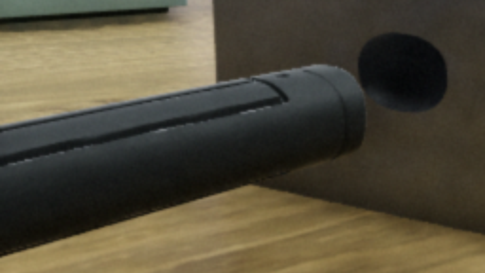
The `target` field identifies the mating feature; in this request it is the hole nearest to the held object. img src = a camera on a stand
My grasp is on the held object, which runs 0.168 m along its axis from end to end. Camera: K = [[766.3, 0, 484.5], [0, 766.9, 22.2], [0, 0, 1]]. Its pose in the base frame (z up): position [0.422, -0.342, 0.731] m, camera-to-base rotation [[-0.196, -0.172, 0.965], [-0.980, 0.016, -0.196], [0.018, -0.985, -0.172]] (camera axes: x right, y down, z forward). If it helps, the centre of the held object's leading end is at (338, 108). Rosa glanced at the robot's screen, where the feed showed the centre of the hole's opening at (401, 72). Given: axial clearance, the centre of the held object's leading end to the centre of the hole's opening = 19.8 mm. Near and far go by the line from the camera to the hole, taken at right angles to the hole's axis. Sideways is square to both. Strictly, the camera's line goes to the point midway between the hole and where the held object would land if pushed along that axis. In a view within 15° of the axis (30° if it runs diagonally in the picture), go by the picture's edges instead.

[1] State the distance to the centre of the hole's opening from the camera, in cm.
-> 14.4 cm
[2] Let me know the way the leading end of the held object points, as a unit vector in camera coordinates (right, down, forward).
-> [0.63, -0.10, 0.77]
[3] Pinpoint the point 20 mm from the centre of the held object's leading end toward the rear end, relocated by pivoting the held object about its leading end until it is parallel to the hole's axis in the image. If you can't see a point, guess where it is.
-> (255, 143)
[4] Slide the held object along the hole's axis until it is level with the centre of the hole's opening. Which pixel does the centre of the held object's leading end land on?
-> (400, 81)
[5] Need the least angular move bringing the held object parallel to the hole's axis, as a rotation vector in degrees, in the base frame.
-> [-1, -1, 15]
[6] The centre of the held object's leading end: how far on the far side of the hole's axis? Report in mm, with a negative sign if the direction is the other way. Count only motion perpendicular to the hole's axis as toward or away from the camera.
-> 1
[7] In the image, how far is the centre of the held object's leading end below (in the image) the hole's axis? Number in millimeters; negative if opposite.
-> 1
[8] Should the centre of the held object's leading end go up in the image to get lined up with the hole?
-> Yes
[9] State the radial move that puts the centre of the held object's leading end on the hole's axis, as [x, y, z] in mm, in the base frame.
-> [-0.2, -0.2, 1.7]
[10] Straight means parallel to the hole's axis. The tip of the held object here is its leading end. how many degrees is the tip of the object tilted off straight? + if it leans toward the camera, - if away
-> +13°
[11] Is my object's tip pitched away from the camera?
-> No.
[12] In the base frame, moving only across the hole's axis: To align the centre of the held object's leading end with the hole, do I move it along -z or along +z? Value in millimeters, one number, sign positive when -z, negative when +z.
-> -2
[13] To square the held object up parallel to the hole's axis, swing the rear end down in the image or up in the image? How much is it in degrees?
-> 8 degrees down
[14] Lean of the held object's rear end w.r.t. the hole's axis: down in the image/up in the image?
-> Up
